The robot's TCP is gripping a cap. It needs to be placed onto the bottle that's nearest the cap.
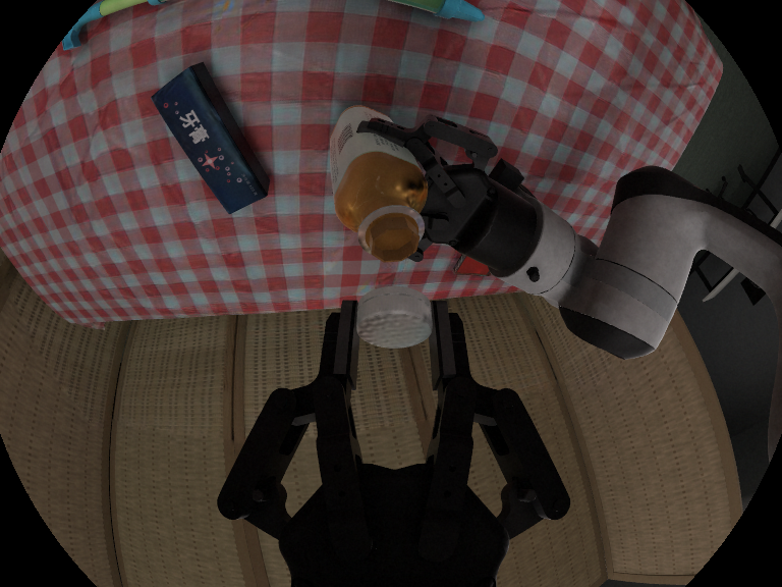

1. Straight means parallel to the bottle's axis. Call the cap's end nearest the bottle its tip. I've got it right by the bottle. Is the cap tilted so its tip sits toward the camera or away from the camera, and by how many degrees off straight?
Tip away from the camera, 3°
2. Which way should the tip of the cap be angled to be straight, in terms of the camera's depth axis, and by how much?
Toward the camera, 3°
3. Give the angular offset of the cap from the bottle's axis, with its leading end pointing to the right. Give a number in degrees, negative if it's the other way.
11
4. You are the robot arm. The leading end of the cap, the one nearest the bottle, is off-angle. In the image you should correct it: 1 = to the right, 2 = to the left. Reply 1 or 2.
2
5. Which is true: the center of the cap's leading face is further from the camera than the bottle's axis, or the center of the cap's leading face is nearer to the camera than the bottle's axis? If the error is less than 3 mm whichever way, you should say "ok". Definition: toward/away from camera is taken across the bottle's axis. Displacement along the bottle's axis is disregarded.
Nearer
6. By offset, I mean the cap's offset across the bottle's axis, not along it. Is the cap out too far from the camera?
No
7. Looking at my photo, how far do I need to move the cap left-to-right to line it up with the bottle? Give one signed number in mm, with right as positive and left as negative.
+9.0 mm
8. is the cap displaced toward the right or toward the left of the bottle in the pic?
toward the left
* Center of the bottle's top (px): (395, 245)
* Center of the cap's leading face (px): (394, 308)
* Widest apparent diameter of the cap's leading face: 73 px
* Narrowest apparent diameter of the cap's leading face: 41 px
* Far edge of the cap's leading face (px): (399, 326)
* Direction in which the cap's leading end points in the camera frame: [0.00, -0.80, 0.59]
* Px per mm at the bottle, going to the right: 1.7
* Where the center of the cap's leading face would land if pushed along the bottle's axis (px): (379, 244)
